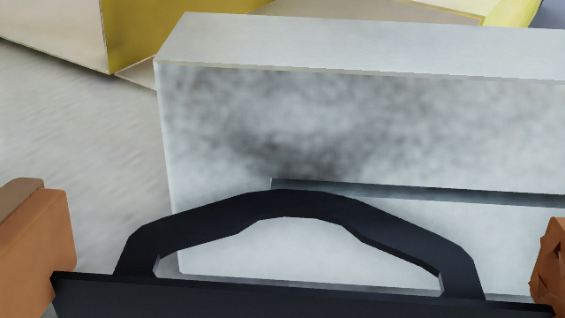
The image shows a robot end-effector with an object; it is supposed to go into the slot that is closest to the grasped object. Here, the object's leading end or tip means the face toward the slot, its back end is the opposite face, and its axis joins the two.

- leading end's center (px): (301, 193)
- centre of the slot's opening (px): (423, 193)
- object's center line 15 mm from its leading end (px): (297, 261)
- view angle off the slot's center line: 40°
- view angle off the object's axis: 41°
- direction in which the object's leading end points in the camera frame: [0.07, -0.60, 0.80]
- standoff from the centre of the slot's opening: 1.5 mm
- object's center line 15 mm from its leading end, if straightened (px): (298, 259)
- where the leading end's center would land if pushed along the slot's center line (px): (301, 187)

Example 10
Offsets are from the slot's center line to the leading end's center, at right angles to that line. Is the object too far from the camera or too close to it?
Too close to the camera, by 4.1 mm.

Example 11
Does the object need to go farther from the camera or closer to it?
Farther from the camera, by 4.1 mm.

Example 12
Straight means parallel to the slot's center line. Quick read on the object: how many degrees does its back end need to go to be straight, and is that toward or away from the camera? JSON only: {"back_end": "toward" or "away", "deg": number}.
{"back_end": "toward", "deg": 2}

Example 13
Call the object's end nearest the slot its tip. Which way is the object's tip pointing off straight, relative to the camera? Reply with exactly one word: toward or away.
toward
